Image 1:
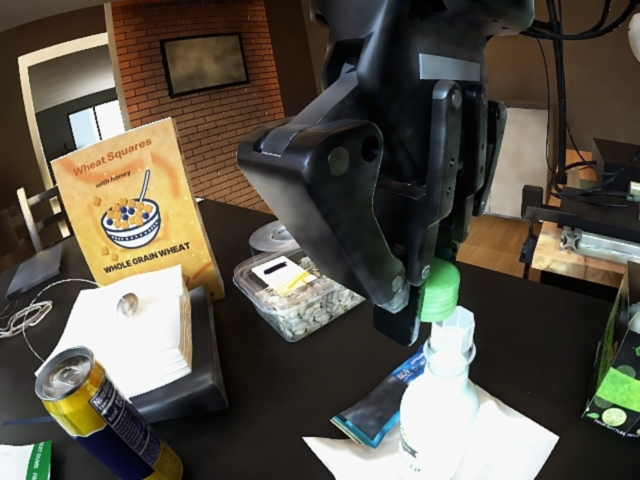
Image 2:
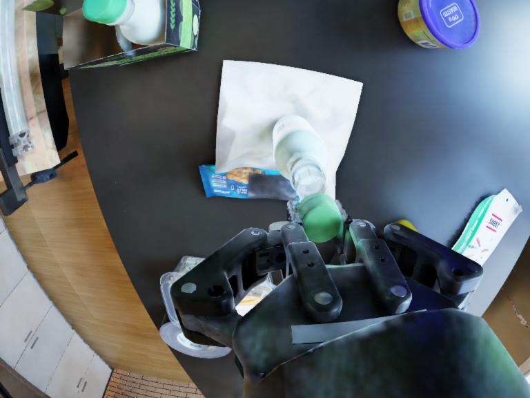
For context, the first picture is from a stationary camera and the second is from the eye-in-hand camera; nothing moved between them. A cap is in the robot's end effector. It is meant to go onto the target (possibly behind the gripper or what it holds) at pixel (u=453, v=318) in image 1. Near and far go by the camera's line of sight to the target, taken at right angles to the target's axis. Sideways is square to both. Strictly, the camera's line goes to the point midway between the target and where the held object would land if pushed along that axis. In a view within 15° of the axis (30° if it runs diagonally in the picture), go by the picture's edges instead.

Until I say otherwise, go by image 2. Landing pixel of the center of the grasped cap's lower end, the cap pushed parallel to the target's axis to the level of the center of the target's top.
(315, 206)

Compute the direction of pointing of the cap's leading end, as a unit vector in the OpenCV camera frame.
[0.01, -0.40, 0.92]

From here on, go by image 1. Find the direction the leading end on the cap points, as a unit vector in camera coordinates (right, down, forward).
[0.11, 0.88, 0.47]

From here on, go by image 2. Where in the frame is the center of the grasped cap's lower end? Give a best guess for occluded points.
(316, 211)

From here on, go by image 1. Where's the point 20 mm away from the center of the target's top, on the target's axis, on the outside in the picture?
(456, 282)

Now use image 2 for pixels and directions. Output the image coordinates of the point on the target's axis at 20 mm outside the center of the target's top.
(317, 205)

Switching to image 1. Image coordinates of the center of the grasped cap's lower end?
(428, 302)

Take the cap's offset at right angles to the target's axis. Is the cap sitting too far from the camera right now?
Yes

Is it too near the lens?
No

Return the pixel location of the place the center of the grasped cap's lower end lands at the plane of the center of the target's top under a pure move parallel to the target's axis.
(427, 313)

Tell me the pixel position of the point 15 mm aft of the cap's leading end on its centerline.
(431, 275)

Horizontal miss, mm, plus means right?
-12 mm

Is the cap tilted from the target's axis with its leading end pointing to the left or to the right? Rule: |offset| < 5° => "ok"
ok

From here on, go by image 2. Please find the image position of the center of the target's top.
(312, 190)
